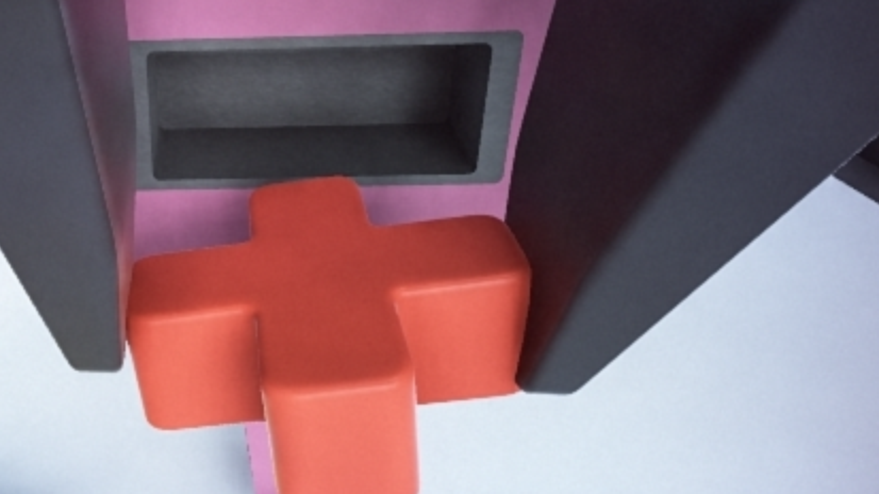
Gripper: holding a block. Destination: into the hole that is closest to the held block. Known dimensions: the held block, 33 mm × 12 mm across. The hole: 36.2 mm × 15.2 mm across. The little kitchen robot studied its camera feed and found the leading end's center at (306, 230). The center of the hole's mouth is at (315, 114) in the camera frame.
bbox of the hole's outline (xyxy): [145, 42, 493, 180]
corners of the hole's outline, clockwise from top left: (145, 51), (493, 42), (476, 174), (152, 180)
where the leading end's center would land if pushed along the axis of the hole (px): (297, 183)
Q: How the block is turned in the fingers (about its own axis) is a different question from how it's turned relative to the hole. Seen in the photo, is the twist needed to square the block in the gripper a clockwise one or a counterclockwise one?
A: It's a clockwise twist.
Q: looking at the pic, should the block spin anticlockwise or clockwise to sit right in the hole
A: clockwise
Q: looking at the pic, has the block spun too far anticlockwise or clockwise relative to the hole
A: anticlockwise
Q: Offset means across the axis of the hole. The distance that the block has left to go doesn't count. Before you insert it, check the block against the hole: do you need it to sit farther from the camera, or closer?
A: Closer
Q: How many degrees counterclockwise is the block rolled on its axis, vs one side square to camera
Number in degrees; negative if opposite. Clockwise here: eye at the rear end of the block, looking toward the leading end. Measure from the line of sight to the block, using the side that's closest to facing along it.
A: -3
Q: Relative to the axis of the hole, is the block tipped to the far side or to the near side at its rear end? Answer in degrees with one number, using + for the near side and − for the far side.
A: +1
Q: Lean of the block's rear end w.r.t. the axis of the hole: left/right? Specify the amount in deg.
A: 0°
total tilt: 1°
